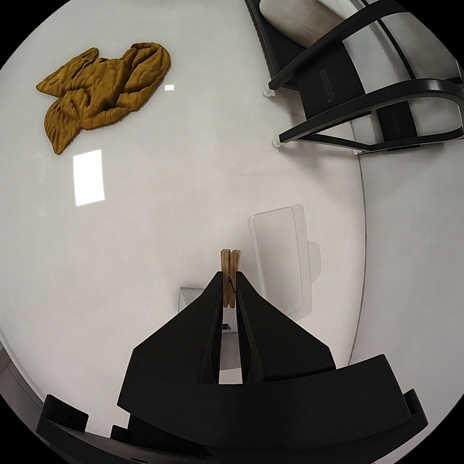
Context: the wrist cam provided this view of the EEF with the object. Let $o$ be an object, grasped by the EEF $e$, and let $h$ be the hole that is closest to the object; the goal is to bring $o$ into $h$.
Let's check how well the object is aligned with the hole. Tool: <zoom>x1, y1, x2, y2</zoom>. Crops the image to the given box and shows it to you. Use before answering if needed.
<zoom>170, 260, 270, 360</zoom>
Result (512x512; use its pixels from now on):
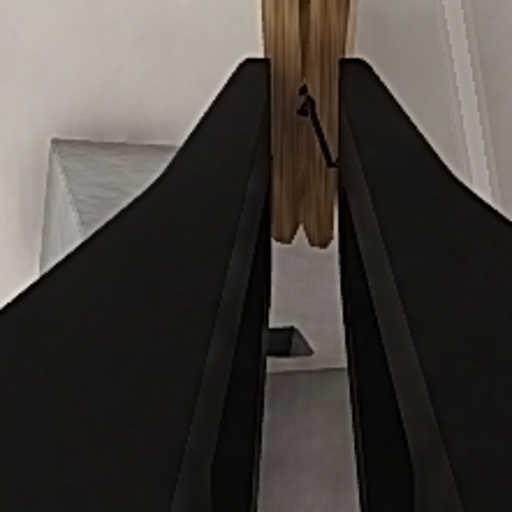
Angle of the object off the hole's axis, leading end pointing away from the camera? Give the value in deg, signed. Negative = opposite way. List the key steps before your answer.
If it were straight, the object would be seen about 67° from end-on
It's seen about 60° from end-on
Its rear end leans 67 - 60 = 7° closer to the camera, so its leading end points farther from the camera
Final answer: +7
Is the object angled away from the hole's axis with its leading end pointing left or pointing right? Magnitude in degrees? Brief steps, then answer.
Leading end at [306, 234]
30 mm back along its center line: [311, 6]
If it were straight, that would be at [344, 2]
The difference has a component of 31.9 px left
At about 8.54 px/mm, that's 31.9 / 8.54 = 3.7 mm
Its rear end leans asin(3.7 / 30) = 7° that way, so its leading end points right
Final answer: 7° right
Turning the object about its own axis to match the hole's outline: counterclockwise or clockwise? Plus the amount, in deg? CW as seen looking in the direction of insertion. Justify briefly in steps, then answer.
Across its leading end, its midline runs from [275, 230] to [337, 238]
Matched to the hole, that would run from [275, 238] to [335, 229]
So it's rolled about 33° clockwise
Final answer: 33° counterclockwise
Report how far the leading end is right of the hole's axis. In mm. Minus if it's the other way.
+2.1
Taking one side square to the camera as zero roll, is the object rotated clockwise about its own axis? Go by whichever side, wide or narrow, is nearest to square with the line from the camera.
Yes
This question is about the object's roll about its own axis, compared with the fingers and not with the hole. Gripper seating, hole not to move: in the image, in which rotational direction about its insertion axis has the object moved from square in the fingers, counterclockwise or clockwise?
Clockwise
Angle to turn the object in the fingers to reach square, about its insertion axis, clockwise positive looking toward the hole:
-13°
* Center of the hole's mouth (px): [271, 342]
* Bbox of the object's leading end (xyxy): [268, 218, 342, 250]
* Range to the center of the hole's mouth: 13.7 cm
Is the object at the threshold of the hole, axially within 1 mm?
No
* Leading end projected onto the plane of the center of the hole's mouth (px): [286, 350]
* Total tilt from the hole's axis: 10°
